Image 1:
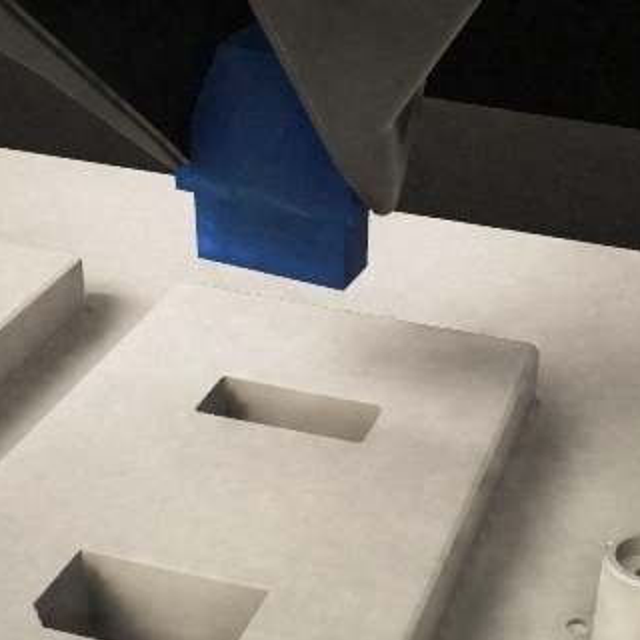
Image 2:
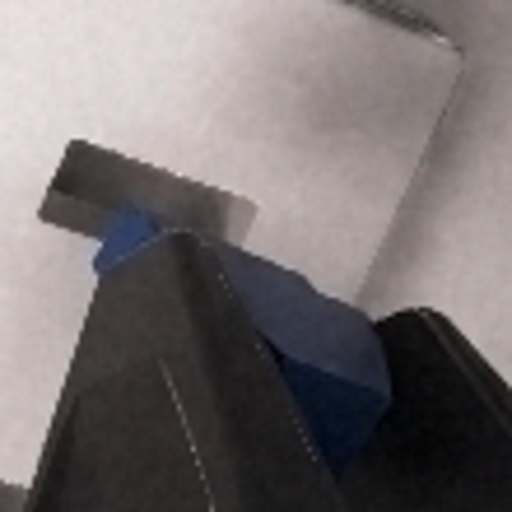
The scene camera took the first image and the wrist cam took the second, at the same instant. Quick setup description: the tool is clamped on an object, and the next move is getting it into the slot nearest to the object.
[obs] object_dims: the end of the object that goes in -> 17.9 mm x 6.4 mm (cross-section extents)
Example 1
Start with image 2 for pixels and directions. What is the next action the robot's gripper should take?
Tilt the object's tail end 2° up in the image, pivoting on its leading end. Turn it 5° counterclockwise, as seen from its tail end. Move the object 2 mm down in the image. Then push it straight in.

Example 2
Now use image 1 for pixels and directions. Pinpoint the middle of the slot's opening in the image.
[290, 407]

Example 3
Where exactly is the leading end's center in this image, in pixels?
[282, 261]

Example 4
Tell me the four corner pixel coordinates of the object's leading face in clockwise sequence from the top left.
[197, 257], [224, 233], [367, 266], [344, 292]

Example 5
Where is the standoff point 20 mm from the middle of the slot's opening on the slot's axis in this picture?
[288, 252]

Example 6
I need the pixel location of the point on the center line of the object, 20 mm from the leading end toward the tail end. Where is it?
[280, 90]

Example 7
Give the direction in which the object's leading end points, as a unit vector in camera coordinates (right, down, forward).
[-0.05, 0.83, 0.56]

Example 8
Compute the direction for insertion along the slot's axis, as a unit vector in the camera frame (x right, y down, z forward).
[-0.05, 0.85, 0.53]

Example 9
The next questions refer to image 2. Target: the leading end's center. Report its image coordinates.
[199, 270]

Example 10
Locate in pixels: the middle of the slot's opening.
[151, 211]

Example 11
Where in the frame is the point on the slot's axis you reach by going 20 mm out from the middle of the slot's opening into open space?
[212, 296]

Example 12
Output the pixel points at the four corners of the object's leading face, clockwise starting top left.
[127, 199], [304, 275], [268, 336], [90, 265]

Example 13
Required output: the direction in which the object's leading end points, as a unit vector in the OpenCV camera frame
[-0.34, -0.29, 0.90]

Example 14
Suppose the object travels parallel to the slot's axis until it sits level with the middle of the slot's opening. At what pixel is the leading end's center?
[145, 196]

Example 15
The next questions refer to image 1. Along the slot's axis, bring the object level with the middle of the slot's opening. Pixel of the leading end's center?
[284, 400]

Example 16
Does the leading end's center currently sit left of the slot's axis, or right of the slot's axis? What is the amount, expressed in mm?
left, 1 mm
